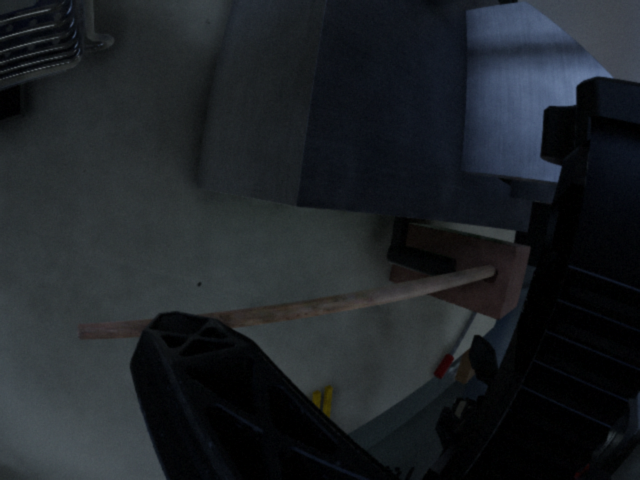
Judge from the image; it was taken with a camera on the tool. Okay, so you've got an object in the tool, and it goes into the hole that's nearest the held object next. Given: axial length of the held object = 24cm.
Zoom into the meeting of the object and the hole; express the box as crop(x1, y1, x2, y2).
crop(450, 220, 550, 320)
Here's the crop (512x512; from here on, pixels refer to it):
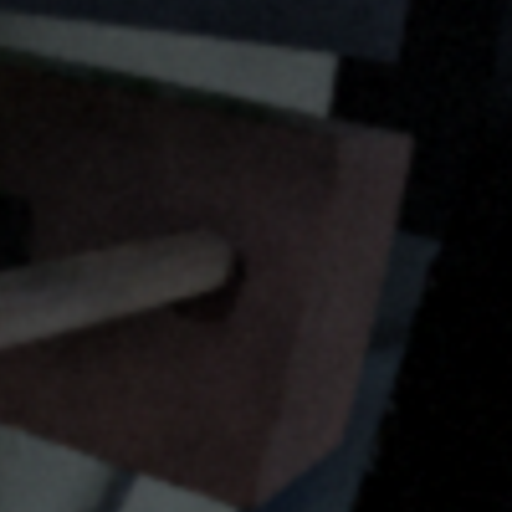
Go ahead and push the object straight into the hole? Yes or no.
No. Tilt the object's back end 5° nearer to the camera, pivoting on its leading end. Shift the object 0.29 cm toward the bottom of the picture and 0.29 cm further from the camera. Then push it straight in.
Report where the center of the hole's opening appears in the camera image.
x=203, y=280
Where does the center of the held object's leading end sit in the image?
x=206, y=258
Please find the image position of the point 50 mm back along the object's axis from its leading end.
x=51, y=297
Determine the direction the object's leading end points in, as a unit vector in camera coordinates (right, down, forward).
[0.82, -0.01, 0.57]
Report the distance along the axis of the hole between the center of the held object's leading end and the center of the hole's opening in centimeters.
Hard to tell at this size: roughly 0.00 to 2.10 cm. A closer look would settle it.
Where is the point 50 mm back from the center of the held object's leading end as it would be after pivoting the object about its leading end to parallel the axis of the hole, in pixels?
x=84, y=287
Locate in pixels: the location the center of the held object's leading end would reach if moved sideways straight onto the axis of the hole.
x=193, y=282
